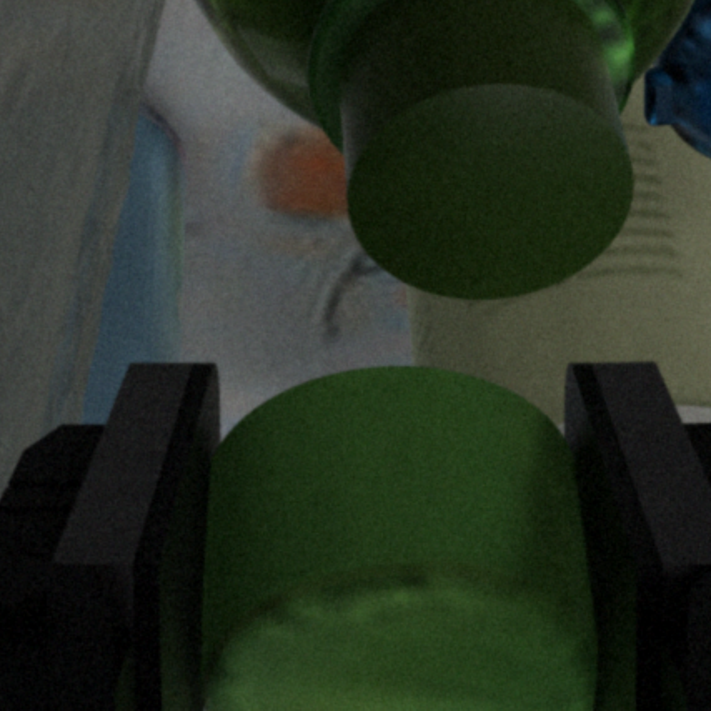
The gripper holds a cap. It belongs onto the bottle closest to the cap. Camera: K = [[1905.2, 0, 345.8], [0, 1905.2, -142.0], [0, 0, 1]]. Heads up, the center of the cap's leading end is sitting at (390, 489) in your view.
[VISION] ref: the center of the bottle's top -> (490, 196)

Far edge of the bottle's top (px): (499, 300)
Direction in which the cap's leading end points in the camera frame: [-0.03, -0.56, 0.83]
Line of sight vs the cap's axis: 52.7°
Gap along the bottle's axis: 29.0 mm
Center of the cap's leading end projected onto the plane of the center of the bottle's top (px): (372, 231)
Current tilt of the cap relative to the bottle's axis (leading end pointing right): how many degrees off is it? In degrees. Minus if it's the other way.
0.8
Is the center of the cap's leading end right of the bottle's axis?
No
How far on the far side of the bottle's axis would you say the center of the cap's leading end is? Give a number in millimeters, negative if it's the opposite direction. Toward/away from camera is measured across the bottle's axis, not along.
2.7
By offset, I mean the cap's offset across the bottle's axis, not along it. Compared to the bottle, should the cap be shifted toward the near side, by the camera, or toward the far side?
Toward the near side, 2.7 mm.
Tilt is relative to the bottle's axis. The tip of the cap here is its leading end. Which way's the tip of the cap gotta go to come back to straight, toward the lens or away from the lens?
Away
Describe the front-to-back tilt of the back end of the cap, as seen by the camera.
Leaning away from the camera
